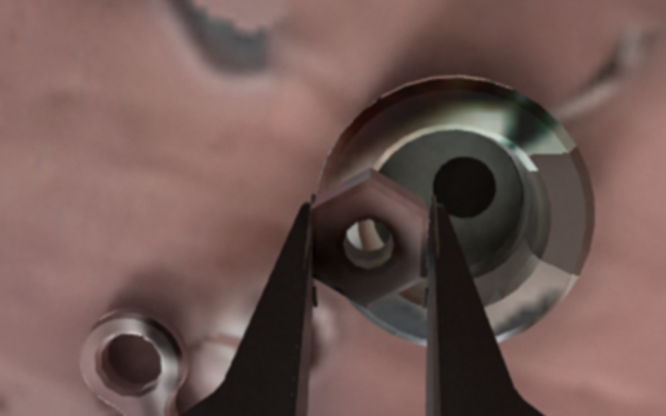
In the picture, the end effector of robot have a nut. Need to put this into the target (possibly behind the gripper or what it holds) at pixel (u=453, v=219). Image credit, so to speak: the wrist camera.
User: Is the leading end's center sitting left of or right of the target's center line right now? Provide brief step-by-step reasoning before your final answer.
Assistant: Leading end at x=368, y=227, target at x=453, y=219
Gap along the axis ≈ 5.4 mm
Pushed straight in, it lands at x=372, y=218
Its miss has a component of 81.4 px left
Scale that way ≈ 7.39 px/mm
Offset = 81.4 / 7.39 = 11.0 mm
Answer: Left
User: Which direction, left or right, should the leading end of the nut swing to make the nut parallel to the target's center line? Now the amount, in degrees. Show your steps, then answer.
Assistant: Leading end at x=368, y=227
10 mm back along its center line: x=368, y=246
If it were straight, that would be at x=361, y=246
The difference has a component of 7.0 px right
At about 8.52 px/mm, that's 7.0 / 8.52 = 0.8 mm
Its back end leans asin(0.8 / 10) = 5° that way, so its leading end points left
Answer: 5 degrees right
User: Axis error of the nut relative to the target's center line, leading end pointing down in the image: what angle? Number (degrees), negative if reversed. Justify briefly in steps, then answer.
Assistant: Leading end at x=368, y=227
10 mm back along its center line: x=368, y=246
If it were straight, that would be at x=361, y=246
The difference has a component of 0.7 px up in the image
At about 8.31 px/mm, that's 0.7 / 8.31 = 0.1 mm
Its back end leans asin(0.1 / 10) = 1° that way, so its leading end points down in the image
Answer: 1
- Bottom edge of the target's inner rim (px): x=451, y=309
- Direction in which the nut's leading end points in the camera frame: [0.02, -0.16, 0.99]
